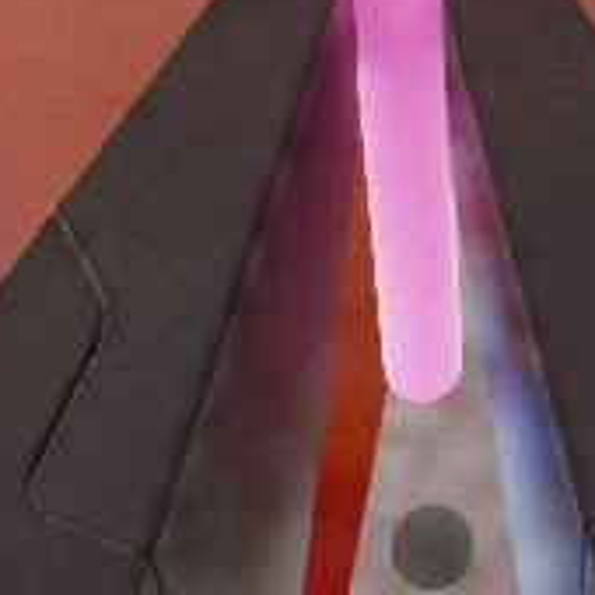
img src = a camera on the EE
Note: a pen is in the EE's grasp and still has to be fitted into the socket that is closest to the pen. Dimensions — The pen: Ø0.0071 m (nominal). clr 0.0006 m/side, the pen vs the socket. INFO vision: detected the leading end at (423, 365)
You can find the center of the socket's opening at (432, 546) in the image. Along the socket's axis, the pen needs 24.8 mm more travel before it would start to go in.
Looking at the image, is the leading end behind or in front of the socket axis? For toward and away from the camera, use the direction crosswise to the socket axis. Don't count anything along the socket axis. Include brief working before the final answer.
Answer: Leading end at (423, 365), socket at (432, 546)
Gap along the axis ≈ 24.8 mm
Pushed straight in, it lands at (430, 519)
Its miss has a component of 26.6 px away from the viewer
Scale that way ≈ 10.19 px/mm
Offset = 26.6 / 10.19 = 2.6 mm
So: Behind

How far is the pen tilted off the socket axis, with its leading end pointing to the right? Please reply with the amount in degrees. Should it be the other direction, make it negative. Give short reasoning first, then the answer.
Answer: Leading end at (423, 365)
30 mm back along its center line: (406, 124)
If it were straight, that would be at (412, 129)
The difference has a component of 5.3 px to the left
At about 12.4 px/mm, that's 5.3 / 12.4 = 0.4 mm
Its tail end leans asin(0.4 / 30) = 1° that way, so its leading end points to the right
So: 1

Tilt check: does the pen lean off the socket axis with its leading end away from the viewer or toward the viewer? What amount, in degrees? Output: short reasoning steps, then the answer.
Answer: Leading end at (423, 365)
30 mm back along its center line: (406, 124)
If it were straight, that would be at (412, 129)
The difference has a component of 5.0 px away from the viewer
At about 9.23 px/mm, that's 5.0 / 9.23 = 0.5 mm
Its tail end leans asin(0.5 / 30) = 1° that way, so its leading end points toward the viewer
So: Toward, 1°

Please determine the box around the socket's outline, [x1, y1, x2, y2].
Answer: [390, 504, 474, 590]

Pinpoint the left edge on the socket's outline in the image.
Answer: (390, 549)

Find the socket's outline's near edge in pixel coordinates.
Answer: (434, 591)

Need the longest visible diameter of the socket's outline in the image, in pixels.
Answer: 88 px

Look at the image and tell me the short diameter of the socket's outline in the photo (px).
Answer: 83 px

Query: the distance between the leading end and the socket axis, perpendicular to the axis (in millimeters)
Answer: 2.6 mm
